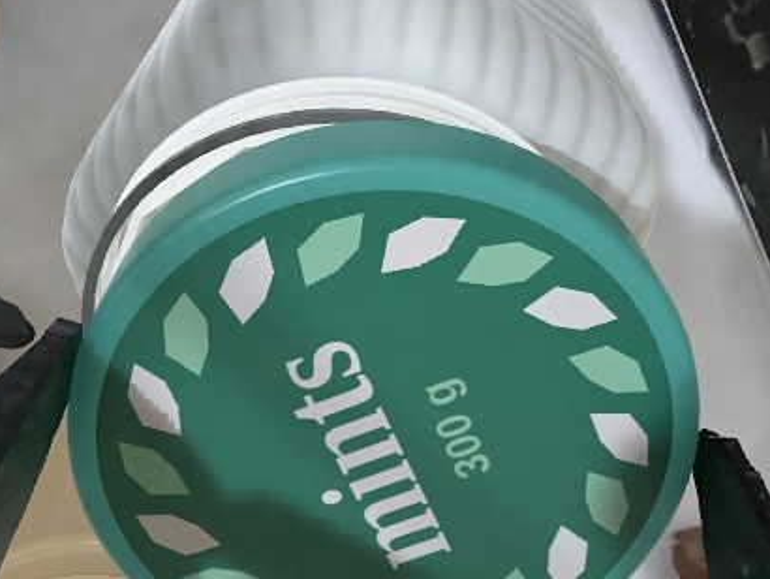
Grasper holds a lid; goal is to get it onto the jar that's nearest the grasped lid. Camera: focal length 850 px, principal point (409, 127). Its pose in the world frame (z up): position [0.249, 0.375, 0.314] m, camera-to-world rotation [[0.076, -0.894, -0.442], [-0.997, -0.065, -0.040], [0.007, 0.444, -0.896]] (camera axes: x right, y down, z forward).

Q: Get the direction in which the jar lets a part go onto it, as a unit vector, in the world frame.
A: [0.00, 0.00, -1.00]
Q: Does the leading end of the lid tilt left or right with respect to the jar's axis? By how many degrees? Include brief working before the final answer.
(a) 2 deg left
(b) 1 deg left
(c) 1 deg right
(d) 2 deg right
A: Leading end at (387, 395)
10 mm back along its center line: (388, 440)
If it were straight, that would be at (385, 447)
The difference has a component of 2.3 px right
At about 7.12 px/mm, that's 2.3 / 7.12 = 0.3 mm
Its tail end leans asin(0.3 / 10) = 2° that way, so its leading end points left
So: a
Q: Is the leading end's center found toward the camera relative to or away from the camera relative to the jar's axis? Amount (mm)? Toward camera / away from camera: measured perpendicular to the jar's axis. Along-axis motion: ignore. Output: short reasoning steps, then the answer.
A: Leading end at (387, 395), jar at (346, 348)
Gap along the axis ≈ 11.1 mm
Pushed straight on, it lands at (388, 346)
Its miss has a component of 4.1 px toward the camera
Scale that way ≈ 4.8 px/mm
Offset = 4.1 / 4.8 = 0.9 mm
So: toward, 0.9 mm
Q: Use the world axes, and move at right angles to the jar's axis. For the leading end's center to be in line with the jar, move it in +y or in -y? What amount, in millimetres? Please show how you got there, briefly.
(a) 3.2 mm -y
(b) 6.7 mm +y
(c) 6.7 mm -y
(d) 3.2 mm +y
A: Move right ≈ -6.7 mm, along [0.01, -1.00, 0.00]
Move away from the camera ≈ 0.9 mm, along [-1.00, -0.01, 0.00]
y: -6.7 × -1.0 + 0.9 × -0.01 = 6.7 mm
So: b
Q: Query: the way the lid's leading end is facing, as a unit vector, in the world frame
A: [-0.13, 0.03, -0.99]
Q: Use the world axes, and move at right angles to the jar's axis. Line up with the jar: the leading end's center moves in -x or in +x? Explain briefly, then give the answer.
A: Move right ≈ -6.7 mm, along [0.01, -1.00, 0.00]
Move away from the camera ≈ 0.9 mm, along [-1.00, -0.01, 0.00]
x: -6.7 × 0.01 + 0.9 × -1.0 = -1.0 mm
So: -x
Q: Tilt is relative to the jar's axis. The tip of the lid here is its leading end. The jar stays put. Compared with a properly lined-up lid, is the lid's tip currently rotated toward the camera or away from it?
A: The tip is rotated 7° away from the camera.
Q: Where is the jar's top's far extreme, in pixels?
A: (339, 529)
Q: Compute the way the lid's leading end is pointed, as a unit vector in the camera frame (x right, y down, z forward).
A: [-0.05, -0.33, 0.94]
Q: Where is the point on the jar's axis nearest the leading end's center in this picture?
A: (342, 398)
